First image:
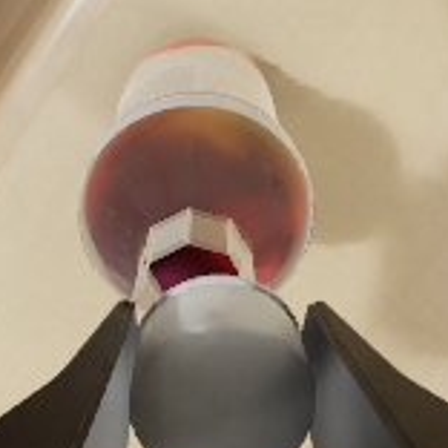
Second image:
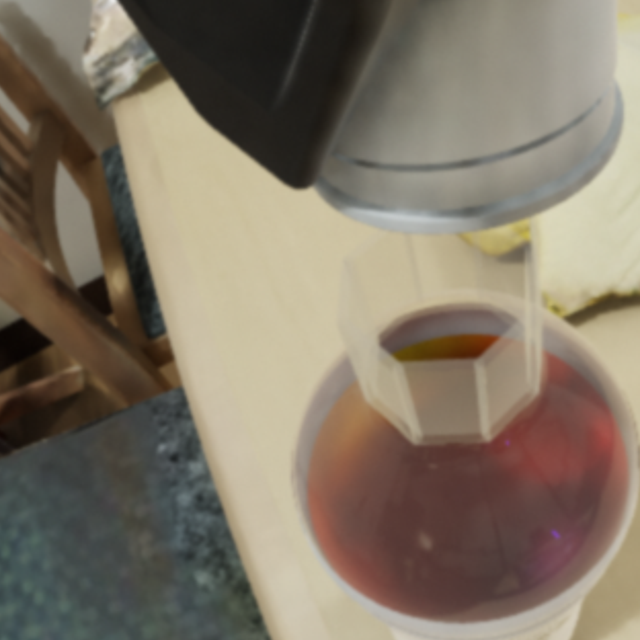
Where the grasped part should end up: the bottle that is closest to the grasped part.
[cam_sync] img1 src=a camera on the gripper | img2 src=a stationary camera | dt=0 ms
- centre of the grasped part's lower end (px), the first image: [218, 353]
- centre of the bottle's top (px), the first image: [193, 294]
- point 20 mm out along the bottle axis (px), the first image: [191, 337]
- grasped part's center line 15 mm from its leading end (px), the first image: [220, 388]
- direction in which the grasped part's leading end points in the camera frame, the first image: [0.04, -0.02, 1.00]
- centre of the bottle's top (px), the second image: [437, 282]
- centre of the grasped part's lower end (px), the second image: [460, 121]
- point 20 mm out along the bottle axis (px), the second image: [415, 159]
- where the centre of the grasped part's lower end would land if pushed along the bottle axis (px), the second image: [474, 260]
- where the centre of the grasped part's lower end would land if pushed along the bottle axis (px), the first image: [217, 304]
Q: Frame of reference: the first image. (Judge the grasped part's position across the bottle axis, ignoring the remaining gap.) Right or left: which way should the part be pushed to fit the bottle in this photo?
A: It should be pushed to the left.
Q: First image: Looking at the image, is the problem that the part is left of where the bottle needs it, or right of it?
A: It's right of it.
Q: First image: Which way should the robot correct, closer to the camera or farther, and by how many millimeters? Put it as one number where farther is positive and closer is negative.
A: -3 mm
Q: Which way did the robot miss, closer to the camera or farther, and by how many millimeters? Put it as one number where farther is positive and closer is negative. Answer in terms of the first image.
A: +3 mm
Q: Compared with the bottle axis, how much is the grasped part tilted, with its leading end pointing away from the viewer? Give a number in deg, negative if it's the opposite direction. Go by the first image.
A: 4.5
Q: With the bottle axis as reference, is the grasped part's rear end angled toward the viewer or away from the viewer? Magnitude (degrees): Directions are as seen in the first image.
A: 4.5° toward
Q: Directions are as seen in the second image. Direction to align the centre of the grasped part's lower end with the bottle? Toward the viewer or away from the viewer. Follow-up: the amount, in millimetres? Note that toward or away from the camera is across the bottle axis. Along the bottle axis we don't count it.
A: 3 mm toward
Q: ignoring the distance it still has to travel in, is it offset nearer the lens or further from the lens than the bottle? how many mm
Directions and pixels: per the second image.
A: further from the lens, 3 mm
